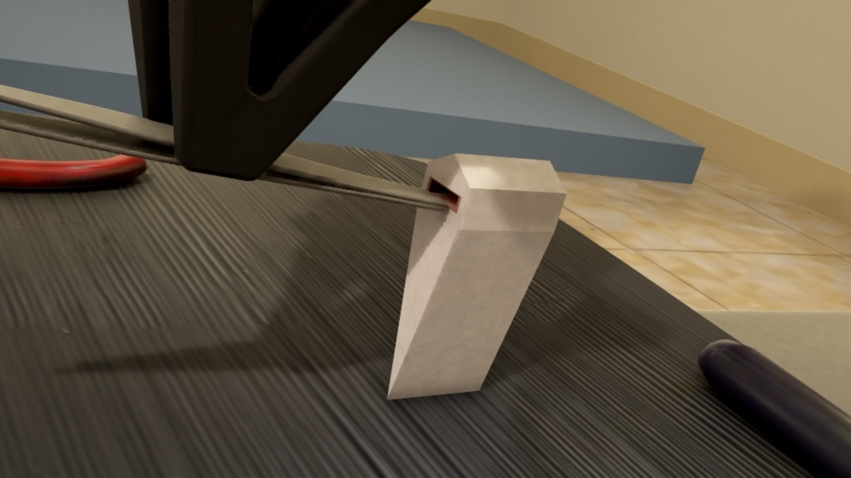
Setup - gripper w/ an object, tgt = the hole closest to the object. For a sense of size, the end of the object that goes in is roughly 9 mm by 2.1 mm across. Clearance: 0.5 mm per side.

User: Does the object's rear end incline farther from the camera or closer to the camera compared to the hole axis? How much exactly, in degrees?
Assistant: closer, 8°
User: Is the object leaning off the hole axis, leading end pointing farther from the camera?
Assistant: yes
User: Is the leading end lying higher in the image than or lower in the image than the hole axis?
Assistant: lower
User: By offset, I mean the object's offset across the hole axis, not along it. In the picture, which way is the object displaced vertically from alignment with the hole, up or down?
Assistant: Down
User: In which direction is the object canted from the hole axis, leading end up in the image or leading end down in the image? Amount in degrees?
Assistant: down, 7°
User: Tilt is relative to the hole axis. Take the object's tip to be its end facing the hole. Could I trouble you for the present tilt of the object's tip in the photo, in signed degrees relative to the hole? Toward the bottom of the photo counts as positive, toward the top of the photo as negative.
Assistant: +7°
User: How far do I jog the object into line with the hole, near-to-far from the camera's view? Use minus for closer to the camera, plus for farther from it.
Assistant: -0.6 mm
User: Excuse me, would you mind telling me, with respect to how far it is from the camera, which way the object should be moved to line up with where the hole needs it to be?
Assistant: Nearer the camera
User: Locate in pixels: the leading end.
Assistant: [438, 201]
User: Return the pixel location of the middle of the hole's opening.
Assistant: [443, 194]
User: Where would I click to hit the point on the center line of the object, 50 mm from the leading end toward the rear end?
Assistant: [232, 157]
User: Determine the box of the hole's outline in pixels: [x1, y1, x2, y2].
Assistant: [428, 178, 458, 210]
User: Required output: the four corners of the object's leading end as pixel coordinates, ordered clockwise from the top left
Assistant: [428, 190], [451, 205], [448, 213], [425, 198]
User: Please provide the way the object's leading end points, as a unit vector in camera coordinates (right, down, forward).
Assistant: [0.71, 0.12, 0.69]
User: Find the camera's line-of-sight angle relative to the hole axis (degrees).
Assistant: 53°
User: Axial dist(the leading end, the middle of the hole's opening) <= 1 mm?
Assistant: yes
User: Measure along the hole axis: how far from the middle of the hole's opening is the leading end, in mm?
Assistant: 0.6 mm
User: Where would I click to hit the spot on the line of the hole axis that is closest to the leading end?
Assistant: [440, 194]
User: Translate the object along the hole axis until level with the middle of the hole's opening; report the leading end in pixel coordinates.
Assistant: [440, 201]
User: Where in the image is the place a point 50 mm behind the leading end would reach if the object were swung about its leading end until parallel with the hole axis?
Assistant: [209, 191]
